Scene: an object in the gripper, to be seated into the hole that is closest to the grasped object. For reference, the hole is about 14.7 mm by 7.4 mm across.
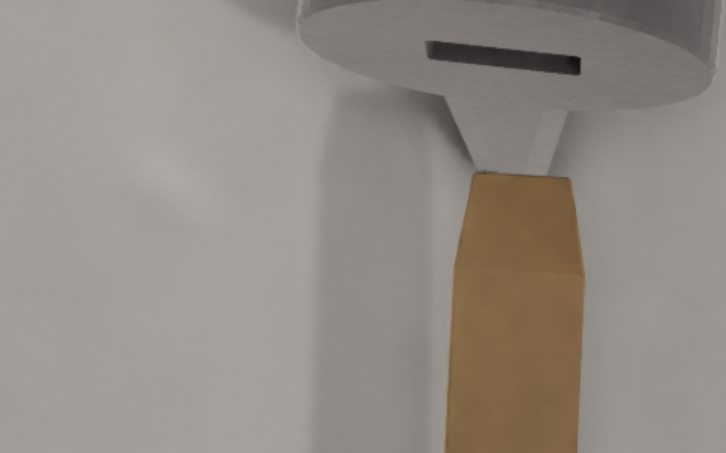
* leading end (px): (521, 174)
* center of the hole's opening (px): (502, 58)
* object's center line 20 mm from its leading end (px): (511, 391)
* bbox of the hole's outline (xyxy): [424, 39, 580, 75]
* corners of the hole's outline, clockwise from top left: (424, 39), (580, 56), (580, 75), (427, 59)
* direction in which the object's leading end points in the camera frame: [0.07, -0.99, 0.13]
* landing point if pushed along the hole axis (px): (536, 49)
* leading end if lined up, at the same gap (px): (488, 180)
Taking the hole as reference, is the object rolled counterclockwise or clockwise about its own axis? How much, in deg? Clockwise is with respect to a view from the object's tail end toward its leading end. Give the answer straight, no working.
clockwise, 6 deg
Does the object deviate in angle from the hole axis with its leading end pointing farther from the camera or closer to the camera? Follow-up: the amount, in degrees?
closer, 8 deg
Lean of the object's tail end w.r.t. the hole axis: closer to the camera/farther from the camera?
farther
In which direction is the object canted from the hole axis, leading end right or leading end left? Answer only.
left
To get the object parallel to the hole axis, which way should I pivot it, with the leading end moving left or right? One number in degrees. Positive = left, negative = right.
-4
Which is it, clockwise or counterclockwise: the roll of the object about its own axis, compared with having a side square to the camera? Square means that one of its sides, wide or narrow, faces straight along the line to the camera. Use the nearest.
clockwise
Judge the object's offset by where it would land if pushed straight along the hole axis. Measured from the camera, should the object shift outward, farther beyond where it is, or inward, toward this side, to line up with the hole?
Outward
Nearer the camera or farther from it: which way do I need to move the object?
Farther from it.
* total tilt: 9 deg
